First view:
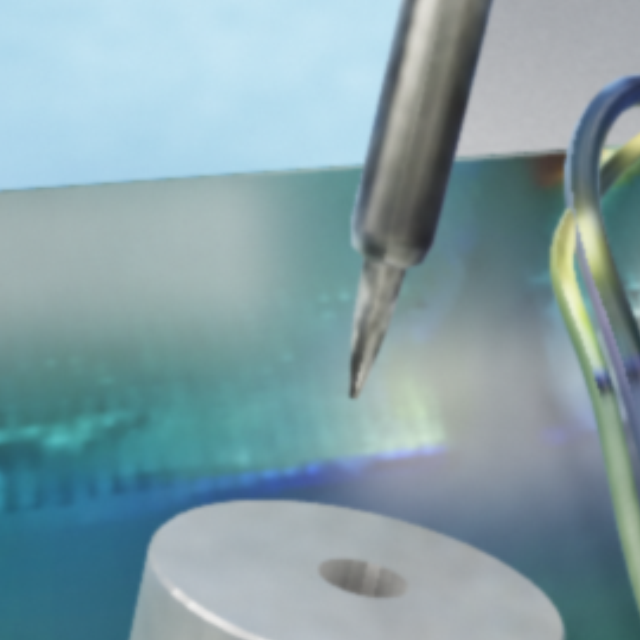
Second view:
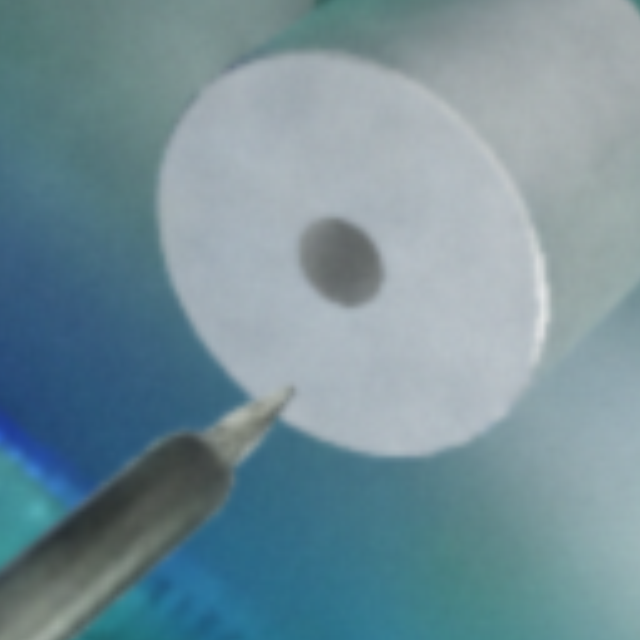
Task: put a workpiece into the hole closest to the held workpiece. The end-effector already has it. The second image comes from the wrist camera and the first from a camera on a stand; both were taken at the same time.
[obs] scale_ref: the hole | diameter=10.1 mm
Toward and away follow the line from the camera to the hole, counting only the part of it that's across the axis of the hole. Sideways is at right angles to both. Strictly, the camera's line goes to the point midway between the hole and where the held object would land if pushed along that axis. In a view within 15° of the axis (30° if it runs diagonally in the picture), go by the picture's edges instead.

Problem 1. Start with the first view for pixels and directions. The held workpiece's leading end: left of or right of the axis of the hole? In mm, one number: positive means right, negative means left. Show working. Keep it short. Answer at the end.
Leading end at (353, 398), hole at (363, 577)
Gap along the axis ≈ 20.3 mm
Pushed straight in, it lands at (309, 580)
Its miss has a component of 51.4 px left
Scale that way ≈ 9.38 px/mm
Offset = 51.4 / 9.38 = 5.5 mm
=> -5.5
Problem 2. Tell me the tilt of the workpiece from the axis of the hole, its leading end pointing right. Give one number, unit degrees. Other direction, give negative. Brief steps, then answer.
Leading end at (353, 398)
30 mm back along its center line: (422, 104)
If it were straight, that would be at (423, 104)
The difference has a component of 1.1 px left
At about 10.39 px/mm, that's 1.1 / 10.39 = 0.1 mm
Its tail end leans asin(0.1 / 30) = 0° that way
=> 0
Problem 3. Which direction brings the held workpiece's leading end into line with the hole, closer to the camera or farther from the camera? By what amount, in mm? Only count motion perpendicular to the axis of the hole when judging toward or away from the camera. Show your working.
The first view: leading end at (353, 398), hole at (363, 577)
The second view: leading end at (291, 389), hole at (340, 262)
Let g be the gap along the axis, d the offset away from the first view's camera, and s the offset to the right in the first view
s ≈ -5.5 mm
In the first view it looks 17.4 mm out along the axis: 0.93 g + 0.36 d + 0.01 s = 17.4
In the second view it looks 11.2 mm out along the axis: 0.65 g + 0.73 d - 0.22 s = 11.2
Solving: g = 20.6 mm, d = -4.6 mm
=> 4.6 mm farther
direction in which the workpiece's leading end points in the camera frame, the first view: [-0.25, 0.95, 0.20]
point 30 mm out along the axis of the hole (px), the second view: (177, 393)
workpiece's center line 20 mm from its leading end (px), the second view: (170, 490)
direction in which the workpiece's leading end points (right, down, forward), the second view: [0.57, -0.48, 0.67]
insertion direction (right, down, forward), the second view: [0.55, -0.47, 0.69]
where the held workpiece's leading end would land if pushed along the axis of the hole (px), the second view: (395, 299)
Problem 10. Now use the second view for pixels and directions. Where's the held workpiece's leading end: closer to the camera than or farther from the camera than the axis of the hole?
closer
